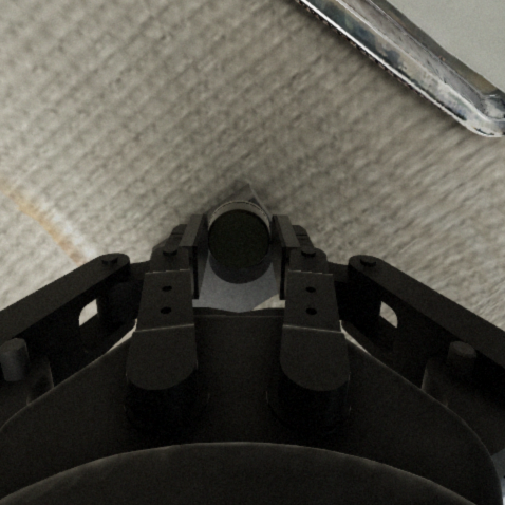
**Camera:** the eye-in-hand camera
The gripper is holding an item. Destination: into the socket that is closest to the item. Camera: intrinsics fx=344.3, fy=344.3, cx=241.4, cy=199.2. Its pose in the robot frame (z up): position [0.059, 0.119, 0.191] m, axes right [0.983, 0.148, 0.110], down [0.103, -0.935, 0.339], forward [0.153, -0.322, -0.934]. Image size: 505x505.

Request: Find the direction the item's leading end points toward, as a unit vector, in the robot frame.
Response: [0.13, -0.10, -0.99]

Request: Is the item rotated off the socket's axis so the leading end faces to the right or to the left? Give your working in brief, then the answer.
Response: Leading end at [239, 229]
10 mm back along its center line: [239, 235]
If it were straight, that would be at [241, 237]
The difference has a component of 1.8 px to the left
At about 2.02 px/mm, that's 1.8 / 2.02 = 0.9 mm
Its tail end leans asin(0.9 / 10) = 5° that way, so its leading end points to the right
=> right

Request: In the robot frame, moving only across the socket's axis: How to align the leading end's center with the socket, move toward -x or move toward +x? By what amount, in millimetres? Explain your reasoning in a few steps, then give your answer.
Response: Move to the right ≈ -2.3 mm, along [0.94, 0.34, 0.00]
Move further from the camera ≈ 19.0 mm, along [0.34, -0.94, 0.00]
x: -2.3 × 0.94 + 19.0 × 0.34 = 4.3 mm
=> 4.3 mm +x

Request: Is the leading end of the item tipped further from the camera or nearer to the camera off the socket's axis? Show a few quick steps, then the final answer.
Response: If it were straight, the item would be seen about 25° from end-on
It's seen about 18° from end-on
Its tail end leans 25 - 18 = 7° nearer to the camera, so its leading end points further from the camera
=> further

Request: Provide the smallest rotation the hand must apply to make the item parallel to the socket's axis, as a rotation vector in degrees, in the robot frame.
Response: [6, 7, 0]

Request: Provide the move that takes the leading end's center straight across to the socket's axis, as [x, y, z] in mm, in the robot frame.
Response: [4.4, -18.6, 0.0]

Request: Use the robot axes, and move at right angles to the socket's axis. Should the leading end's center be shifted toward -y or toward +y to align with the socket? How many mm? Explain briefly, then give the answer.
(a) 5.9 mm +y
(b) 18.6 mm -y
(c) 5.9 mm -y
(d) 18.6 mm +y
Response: Move to the right ≈ -2.3 mm, along [0.94, 0.34, 0.00]
Move further from the camera ≈ 19.0 mm, along [0.34, -0.94, 0.00]
y: -2.3 × 0.34 + 19.0 × -0.94 = -18.6 mm
=> b

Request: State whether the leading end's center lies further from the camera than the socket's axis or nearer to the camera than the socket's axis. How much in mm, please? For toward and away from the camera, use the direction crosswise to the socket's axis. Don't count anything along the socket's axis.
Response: 19.0 mm nearer

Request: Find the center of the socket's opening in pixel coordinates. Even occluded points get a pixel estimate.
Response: [241, 256]

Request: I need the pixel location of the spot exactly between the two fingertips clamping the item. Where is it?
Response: [239, 239]

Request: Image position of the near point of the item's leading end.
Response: [233, 200]

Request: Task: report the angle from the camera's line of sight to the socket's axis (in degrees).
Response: 30

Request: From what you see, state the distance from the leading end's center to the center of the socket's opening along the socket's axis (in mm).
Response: 5.3

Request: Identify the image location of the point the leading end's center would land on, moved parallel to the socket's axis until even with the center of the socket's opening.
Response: [238, 224]
